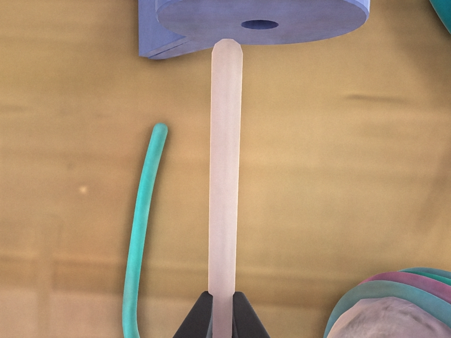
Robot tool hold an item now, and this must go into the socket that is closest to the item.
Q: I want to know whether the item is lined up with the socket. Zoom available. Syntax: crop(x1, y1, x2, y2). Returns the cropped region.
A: crop(150, 0, 310, 160)
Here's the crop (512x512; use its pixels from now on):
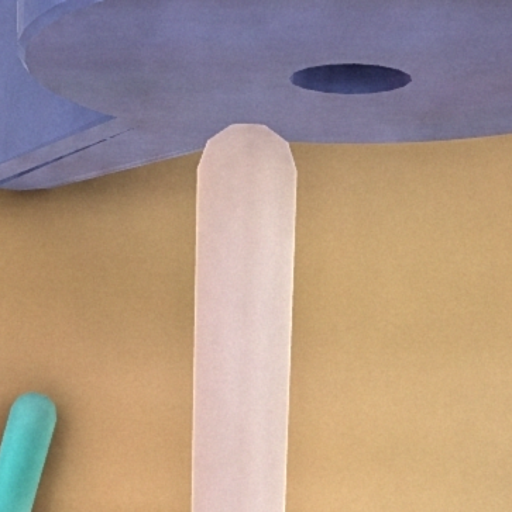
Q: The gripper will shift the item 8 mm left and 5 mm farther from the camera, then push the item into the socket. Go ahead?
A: No. That move goes the wrong way. Swing the item's rear end 6° closer to the camera, pivoting on its leading end. Shift the item 8 mm right and 5 mm farther from the camera. Then guide it straight in.
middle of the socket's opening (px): (350, 79)
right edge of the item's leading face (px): (289, 125)
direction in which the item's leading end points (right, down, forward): [0.02, -0.97, -0.23]
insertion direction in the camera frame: [0.02, -0.99, -0.13]
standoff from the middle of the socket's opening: 5 mm
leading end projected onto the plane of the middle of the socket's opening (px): (249, 61)
